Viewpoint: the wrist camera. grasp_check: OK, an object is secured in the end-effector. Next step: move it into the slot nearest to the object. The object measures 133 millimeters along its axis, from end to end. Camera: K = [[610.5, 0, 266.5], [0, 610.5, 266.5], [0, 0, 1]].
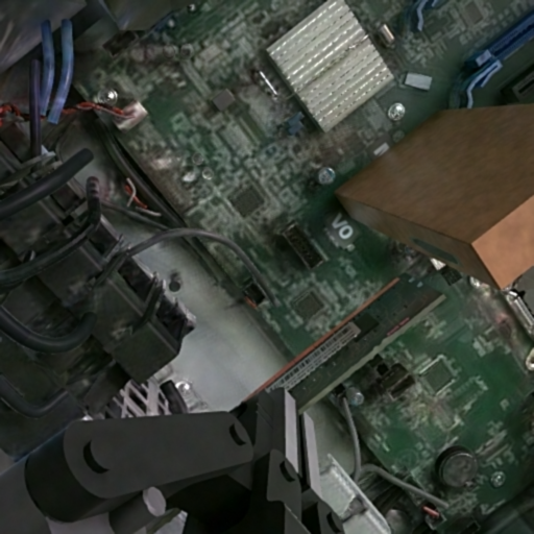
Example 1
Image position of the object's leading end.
[423, 283]

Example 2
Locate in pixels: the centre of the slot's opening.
[433, 250]

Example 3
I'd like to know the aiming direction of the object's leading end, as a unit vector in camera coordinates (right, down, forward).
[0.78, -0.63, -0.01]

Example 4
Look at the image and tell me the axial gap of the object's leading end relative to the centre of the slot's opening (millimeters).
8.7

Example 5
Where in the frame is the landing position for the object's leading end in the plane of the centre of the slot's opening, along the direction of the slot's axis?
[445, 266]

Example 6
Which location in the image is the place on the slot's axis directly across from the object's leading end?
[411, 267]

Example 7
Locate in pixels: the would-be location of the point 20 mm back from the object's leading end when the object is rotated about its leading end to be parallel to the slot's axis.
[373, 322]

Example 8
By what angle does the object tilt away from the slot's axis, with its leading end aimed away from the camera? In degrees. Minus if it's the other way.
0

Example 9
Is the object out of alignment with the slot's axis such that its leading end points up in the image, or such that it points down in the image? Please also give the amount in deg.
1° up

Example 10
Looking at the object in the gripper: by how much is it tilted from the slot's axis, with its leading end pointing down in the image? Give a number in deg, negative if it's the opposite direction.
-1

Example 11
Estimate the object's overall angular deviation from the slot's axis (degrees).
1
